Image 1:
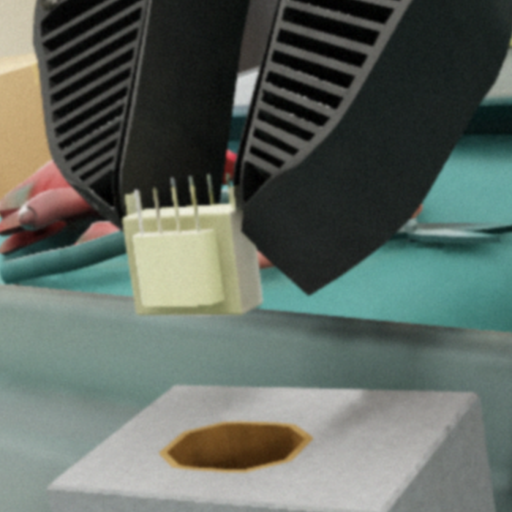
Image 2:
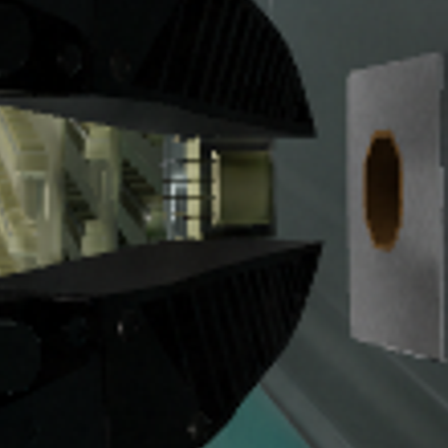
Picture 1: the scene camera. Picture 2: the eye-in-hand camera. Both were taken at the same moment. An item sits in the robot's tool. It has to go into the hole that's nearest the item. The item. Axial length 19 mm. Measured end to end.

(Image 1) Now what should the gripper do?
Swing the item's tail end 3 degrees left and 4 degrees closer to the camera, pivoting on its leading end. Shift the item 1.3 mm right and 1.0 mm farther from the camera. Then slide it straight in.

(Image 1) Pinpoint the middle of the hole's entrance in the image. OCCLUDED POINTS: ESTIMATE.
(234,445)

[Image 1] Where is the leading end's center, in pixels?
(199,310)

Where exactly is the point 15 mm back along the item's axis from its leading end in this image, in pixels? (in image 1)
(185,207)

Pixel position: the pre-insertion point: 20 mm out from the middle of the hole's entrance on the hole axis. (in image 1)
(209,318)

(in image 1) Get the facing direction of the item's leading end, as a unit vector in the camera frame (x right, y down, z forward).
[0.15, 0.97, 0.19]

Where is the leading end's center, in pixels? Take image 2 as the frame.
(268,187)

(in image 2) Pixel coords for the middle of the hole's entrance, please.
(382,190)

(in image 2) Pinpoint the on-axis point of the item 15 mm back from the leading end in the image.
(190,189)

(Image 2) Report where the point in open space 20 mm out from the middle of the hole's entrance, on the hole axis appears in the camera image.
(280,191)

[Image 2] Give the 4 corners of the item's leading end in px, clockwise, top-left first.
(260,138), (276,136), (277,238), (261,237)

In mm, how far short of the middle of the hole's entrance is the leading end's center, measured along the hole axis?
21.8 mm

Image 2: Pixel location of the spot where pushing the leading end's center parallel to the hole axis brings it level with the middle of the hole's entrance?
(378,187)

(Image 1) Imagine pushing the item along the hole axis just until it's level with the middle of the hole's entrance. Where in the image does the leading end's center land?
(226,449)
